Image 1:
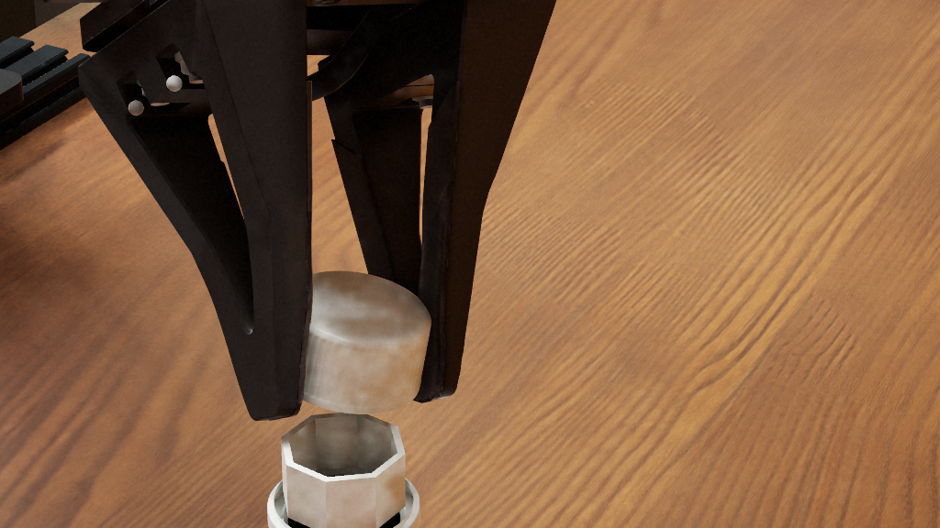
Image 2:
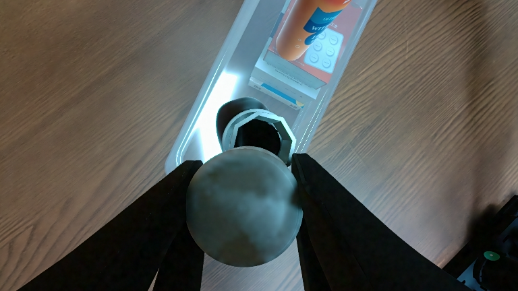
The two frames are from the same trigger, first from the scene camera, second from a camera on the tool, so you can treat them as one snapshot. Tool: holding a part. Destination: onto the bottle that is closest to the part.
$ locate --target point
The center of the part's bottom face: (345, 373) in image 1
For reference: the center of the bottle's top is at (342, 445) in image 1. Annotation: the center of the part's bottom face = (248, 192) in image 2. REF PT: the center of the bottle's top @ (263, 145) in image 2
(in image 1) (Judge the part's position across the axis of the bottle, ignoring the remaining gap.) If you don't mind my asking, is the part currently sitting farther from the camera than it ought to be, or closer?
farther

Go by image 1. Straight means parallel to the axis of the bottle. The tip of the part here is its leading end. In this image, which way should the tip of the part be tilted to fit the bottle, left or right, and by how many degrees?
Right, 10 degrees

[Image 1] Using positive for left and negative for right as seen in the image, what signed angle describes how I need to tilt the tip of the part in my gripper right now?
-10°
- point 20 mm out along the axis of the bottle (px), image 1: (341, 357)
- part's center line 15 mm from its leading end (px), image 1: (358, 308)
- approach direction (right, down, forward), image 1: [-0.01, 0.87, 0.49]
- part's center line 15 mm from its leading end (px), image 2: (243, 208)
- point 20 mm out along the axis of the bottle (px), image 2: (278, 149)
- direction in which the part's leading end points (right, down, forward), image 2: [0.02, -0.01, 1.00]
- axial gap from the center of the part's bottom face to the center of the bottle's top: 6.2 mm
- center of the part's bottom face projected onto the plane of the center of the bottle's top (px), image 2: (246, 187)
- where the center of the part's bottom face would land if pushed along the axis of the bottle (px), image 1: (345, 400)

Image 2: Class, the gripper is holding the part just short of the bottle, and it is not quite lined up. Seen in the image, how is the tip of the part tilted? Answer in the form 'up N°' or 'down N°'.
down 2°

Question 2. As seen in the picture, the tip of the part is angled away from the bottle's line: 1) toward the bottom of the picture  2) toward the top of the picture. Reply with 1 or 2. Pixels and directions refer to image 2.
1
